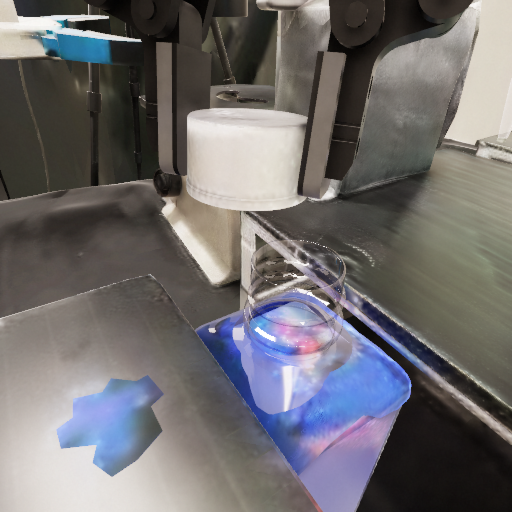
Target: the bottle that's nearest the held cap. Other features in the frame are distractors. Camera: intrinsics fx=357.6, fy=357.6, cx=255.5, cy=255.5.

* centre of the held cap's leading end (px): [247, 189]
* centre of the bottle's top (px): [297, 261]
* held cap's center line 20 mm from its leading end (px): [250, 127]
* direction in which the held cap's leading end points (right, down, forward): [-0.05, 0.88, 0.48]
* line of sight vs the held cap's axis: 72°

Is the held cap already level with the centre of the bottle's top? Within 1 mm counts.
no
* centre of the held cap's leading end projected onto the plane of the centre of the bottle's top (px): [246, 247]
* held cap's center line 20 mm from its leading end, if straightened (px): [248, 128]

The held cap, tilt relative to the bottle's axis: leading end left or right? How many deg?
left, 1°

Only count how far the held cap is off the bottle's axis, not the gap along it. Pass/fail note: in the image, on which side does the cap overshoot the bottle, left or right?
Left

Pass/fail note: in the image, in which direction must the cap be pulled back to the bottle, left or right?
Right

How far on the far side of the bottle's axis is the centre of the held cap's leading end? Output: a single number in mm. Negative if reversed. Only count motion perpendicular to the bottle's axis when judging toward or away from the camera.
7.1

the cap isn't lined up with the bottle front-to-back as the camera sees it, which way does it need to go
forward, toward the camera

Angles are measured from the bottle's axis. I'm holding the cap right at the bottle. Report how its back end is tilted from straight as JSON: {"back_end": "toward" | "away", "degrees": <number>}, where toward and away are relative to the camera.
{"back_end": "away", "degrees": 5}
